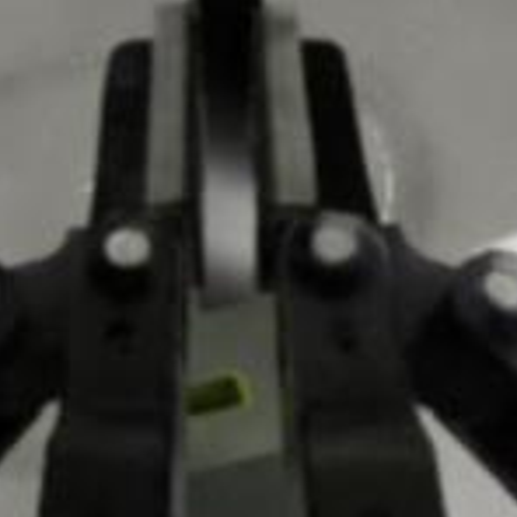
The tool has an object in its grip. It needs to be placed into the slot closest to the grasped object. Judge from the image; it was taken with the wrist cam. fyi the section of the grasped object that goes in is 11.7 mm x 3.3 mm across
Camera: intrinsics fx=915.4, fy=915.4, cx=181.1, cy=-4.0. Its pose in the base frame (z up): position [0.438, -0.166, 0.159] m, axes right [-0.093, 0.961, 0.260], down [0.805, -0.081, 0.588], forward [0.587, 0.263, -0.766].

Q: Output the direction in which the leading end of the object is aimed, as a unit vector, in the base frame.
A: [0.99, 0.12, 0.02]

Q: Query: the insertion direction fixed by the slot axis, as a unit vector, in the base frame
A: [1.00, 0.00, 0.00]

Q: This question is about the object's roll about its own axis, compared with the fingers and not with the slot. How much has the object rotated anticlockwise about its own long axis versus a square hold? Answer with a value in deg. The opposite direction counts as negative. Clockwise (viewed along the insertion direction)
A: +14

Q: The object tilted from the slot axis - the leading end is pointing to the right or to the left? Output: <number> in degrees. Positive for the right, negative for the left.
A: +7

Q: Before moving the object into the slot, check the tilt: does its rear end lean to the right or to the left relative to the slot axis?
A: left

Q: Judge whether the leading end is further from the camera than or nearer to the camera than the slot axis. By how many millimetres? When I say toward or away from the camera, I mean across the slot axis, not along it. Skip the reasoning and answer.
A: 0 mm

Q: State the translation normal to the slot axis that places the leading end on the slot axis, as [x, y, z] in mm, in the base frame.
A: [0.0, 0.1, 0.1]

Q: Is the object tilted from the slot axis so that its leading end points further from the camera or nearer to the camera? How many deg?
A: 2 deg further

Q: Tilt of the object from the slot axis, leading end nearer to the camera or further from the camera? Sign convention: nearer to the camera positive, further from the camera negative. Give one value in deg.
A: -2
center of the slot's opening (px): (206, 396)
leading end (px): (224, 301)
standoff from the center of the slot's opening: 34 mm
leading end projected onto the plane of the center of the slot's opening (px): (205, 396)
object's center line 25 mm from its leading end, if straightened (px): (240, 217)
